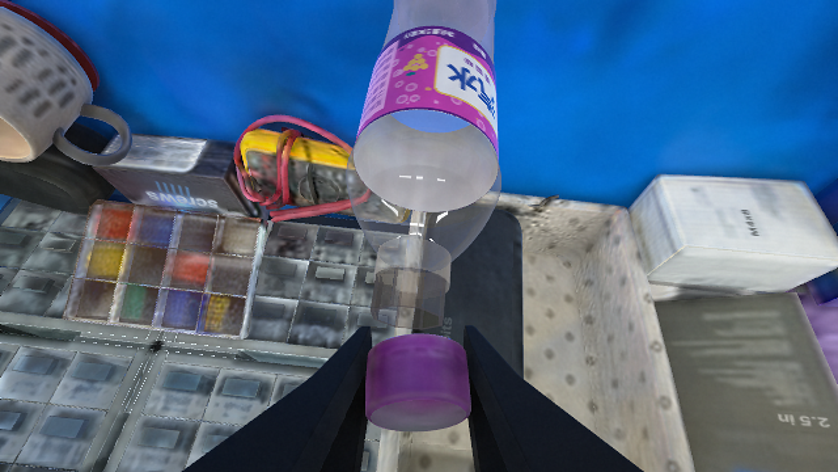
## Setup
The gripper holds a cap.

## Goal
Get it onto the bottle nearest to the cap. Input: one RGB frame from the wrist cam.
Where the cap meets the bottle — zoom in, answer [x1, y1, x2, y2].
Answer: [320, 270, 500, 450]
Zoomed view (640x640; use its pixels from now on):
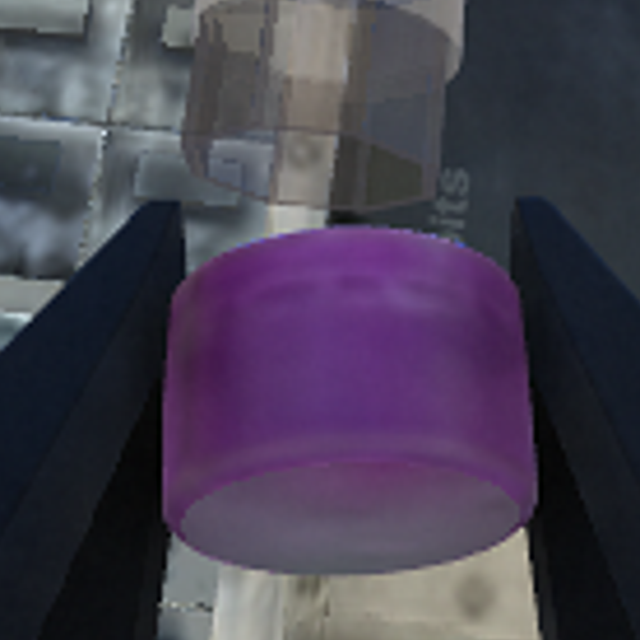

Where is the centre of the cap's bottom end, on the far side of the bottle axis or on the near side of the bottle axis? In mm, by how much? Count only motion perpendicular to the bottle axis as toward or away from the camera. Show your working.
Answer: Leading end at [344, 312], bottle at [310, 171]
Gap along the axis ≈ 11.9 mm
Pushed straight on, it lands at [357, 176]
Its miss has a component of 0.0 px to the far side
Scale that way ≈ 3.43 px/mm
Offset = 0.0 / 3.43 = 0.0 mm
Answer: 0.0 mm

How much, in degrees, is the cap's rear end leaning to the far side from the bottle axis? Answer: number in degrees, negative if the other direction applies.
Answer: -13
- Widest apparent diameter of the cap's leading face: 351 px
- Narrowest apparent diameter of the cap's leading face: 158 px
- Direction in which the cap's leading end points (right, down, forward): [-0.03, -0.72, 0.69]
